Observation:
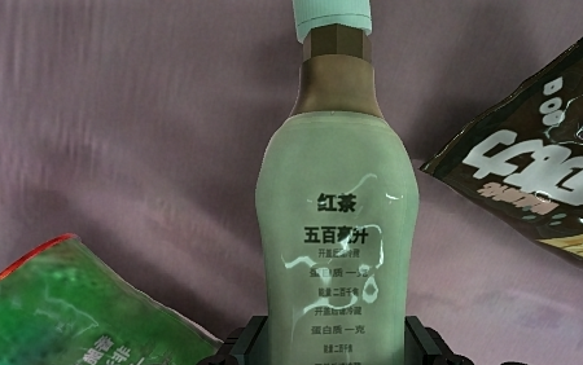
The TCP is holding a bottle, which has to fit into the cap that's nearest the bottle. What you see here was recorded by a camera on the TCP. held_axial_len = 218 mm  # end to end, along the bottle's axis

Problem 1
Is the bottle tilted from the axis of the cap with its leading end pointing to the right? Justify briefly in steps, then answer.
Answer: Leading end at (337, 41)
50 mm back along its center line: (336, 176)
If it were straight, that would be at (351, 175)
The difference has a component of 14.7 px to the left
At about 2.42 px/mm, that's 14.7 / 2.42 = 6.1 mm
Its rear end leans asin(6.1 / 50) = 7° that way, so its leading end points to the right
So: Yes

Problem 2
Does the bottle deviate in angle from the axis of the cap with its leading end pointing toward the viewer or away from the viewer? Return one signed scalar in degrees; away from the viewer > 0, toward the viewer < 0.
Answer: +16

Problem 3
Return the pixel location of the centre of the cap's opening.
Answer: (334, 36)

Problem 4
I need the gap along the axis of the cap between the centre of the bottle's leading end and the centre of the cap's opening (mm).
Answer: 4.7 mm

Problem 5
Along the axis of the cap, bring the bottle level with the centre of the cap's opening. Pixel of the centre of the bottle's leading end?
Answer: (335, 27)
